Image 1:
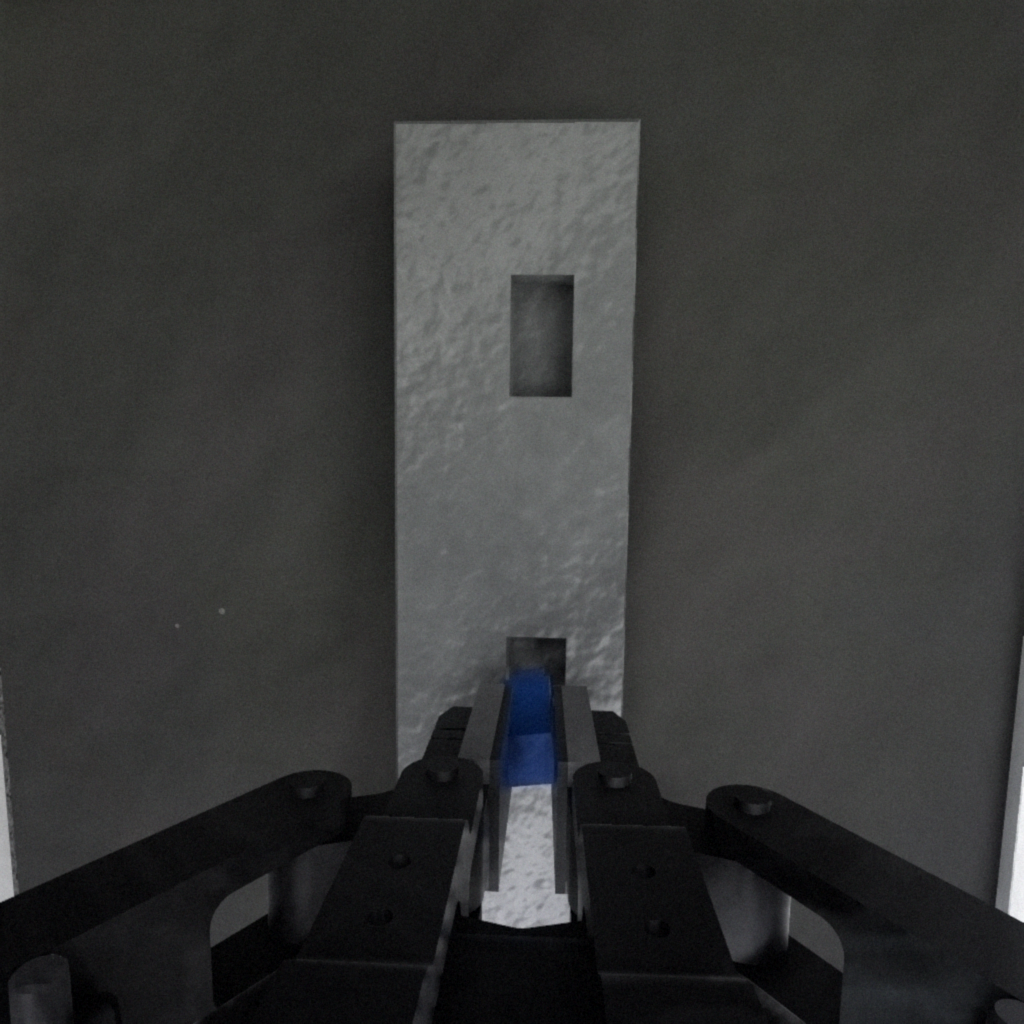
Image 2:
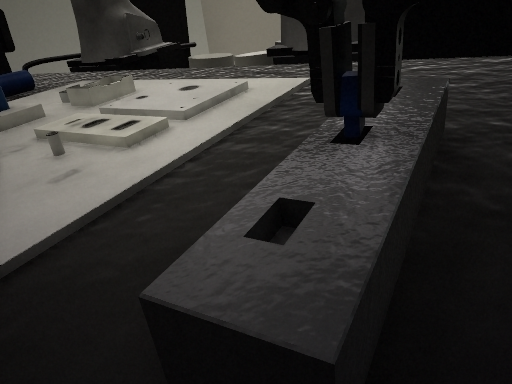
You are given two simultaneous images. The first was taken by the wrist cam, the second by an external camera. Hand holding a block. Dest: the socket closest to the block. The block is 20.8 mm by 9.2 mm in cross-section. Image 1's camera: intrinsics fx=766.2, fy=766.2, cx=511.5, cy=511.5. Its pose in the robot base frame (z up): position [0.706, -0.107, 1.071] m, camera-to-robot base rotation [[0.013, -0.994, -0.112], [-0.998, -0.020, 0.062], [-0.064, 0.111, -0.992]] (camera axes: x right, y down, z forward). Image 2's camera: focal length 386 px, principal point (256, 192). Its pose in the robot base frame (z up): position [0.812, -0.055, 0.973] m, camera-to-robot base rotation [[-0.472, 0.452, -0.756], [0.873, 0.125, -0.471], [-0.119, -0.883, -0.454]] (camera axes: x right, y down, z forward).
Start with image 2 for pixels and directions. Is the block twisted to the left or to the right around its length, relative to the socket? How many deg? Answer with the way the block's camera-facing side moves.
7 degrees right
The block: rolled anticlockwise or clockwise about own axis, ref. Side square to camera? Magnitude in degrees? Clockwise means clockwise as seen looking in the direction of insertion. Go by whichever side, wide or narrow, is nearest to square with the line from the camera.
9 degrees clockwise
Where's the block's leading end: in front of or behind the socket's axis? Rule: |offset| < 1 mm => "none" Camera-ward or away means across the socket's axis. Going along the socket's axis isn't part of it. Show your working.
Image 2: leading end at (355, 130), socket at (352, 134)
Image 1: leading end at (533, 710), socket at (535, 692)
Let g be the gap along the axis, d the offset away from image 2's camera, and s the offset to the right in image 2
s ≈ 1.4 mm
In image 2 it looks 1.7 mm out along the axis: 0.94 g + 0.34 d = 1.7
In image 1 it looks 3.6 mm out along the axis: 0.34 g + 0.88 d + 0.33 s = 3.6
Solving: g = 0.6 mm, d = 3.3 mm
Final answer: behind
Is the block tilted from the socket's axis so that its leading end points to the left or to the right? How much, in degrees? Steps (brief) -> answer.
Leading end at (355, 130)
20 mm back along its center line: (354, 86)
If it were straight, that would be at (355, 86)
The difference has a component of 0.8 px to the left
At about 2.4 px/mm, that's 0.8 / 2.4 = 0.3 mm
Its rear end leans asin(0.3 / 20) = 1° that way, so its leading end points to the right
Final answer: 1 degree right
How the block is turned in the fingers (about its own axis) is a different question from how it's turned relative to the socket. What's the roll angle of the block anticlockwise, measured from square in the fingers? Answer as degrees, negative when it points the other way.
7
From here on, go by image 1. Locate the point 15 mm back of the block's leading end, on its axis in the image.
(531, 737)
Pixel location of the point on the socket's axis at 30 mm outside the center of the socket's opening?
(529, 751)
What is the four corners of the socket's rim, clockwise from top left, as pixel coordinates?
(506, 636), (566, 638), (564, 748), (504, 746)
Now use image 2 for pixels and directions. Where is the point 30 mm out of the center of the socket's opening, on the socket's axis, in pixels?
(351, 65)
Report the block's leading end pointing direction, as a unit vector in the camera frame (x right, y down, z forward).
[0.14, 0.88, 0.46]
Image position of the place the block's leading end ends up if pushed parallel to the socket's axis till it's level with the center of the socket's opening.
(355, 131)
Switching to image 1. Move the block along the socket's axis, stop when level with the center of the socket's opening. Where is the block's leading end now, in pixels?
(533, 709)
